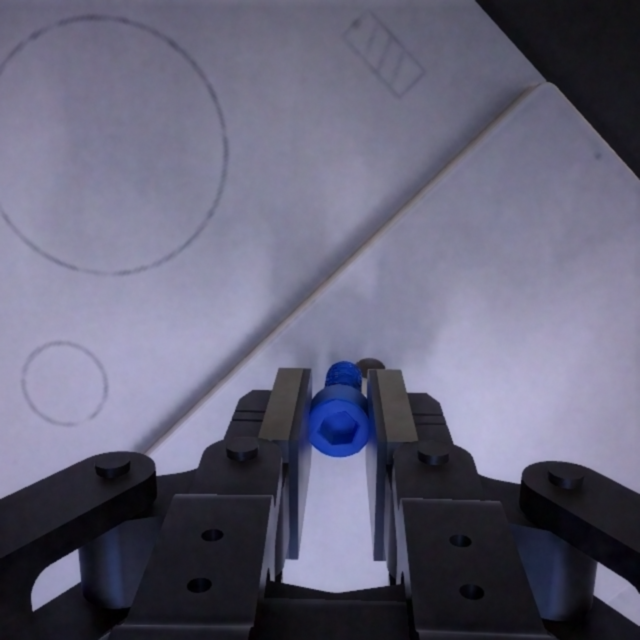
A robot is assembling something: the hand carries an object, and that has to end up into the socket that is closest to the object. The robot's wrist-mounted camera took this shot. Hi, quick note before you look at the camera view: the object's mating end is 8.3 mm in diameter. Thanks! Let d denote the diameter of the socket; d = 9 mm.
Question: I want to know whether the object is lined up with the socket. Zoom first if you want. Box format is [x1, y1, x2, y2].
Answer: [270, 310, 430, 470]
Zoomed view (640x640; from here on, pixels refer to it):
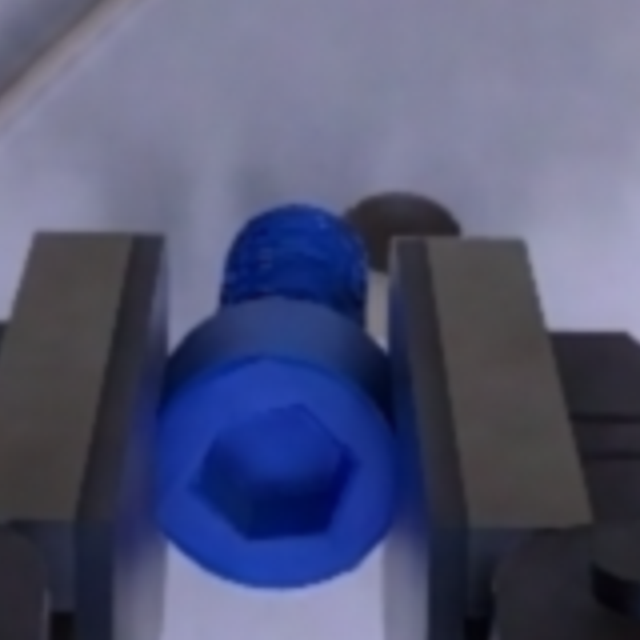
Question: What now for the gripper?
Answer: Tilt the object's back end 6° toward the camera, pivoting on its leading end. Move the object 5.9 mm right and 0.8 mm away from the camera. Then guide it straight in.
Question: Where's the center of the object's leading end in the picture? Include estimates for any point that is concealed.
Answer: (297, 268)
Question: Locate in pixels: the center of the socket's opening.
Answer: (397, 266)
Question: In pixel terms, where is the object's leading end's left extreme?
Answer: (225, 263)
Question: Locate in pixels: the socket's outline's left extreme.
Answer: (321, 261)
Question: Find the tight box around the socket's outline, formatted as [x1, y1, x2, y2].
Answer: [322, 193, 472, 339]
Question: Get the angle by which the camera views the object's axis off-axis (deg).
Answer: 22°
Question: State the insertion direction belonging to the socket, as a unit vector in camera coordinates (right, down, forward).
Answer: [0.06, -0.20, 0.98]
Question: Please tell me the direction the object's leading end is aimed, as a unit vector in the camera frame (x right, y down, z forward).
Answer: [0.08, -0.29, 0.95]
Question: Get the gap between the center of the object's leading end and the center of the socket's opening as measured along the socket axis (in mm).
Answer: 4.6 mm
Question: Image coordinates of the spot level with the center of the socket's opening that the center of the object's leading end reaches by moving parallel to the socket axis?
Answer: (299, 247)
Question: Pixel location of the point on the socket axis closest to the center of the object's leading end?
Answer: (396, 288)
